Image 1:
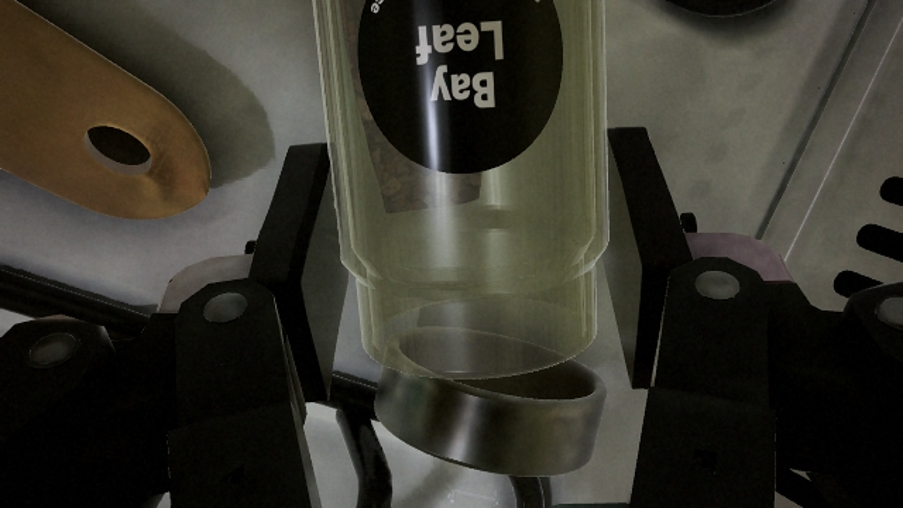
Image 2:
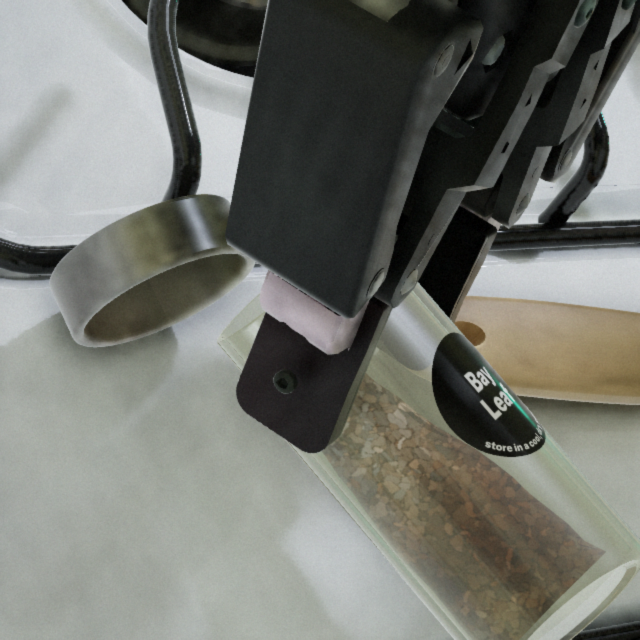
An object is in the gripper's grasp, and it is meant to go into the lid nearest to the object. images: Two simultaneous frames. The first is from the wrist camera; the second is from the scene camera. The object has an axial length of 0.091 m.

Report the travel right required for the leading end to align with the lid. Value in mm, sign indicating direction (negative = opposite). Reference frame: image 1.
4.3
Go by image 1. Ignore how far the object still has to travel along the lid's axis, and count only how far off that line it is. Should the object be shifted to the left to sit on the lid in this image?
No
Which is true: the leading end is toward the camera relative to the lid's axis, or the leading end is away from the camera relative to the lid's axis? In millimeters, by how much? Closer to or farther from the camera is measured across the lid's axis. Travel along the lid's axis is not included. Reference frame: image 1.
toward, 26.3 mm
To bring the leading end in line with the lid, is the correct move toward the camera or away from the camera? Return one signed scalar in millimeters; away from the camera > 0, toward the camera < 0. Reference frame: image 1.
26.3
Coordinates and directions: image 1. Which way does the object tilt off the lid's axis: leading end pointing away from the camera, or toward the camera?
away
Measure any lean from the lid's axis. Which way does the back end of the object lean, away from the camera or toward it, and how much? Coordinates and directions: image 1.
Toward the camera, 8 degrees.
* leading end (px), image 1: (479, 332)
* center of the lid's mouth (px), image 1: (497, 361)
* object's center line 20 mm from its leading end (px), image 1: (471, 213)
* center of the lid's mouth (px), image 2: (166, 299)
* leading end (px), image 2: (285, 283)
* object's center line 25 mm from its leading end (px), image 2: (362, 373)
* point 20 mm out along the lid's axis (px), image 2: (205, 380)
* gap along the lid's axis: 11.3 mm
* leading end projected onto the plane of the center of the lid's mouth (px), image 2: (261, 237)
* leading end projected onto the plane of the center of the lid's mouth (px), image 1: (465, 398)
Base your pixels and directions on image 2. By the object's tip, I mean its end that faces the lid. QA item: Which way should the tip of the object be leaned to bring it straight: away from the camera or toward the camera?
The tip should be leaned 8° away from the camera.
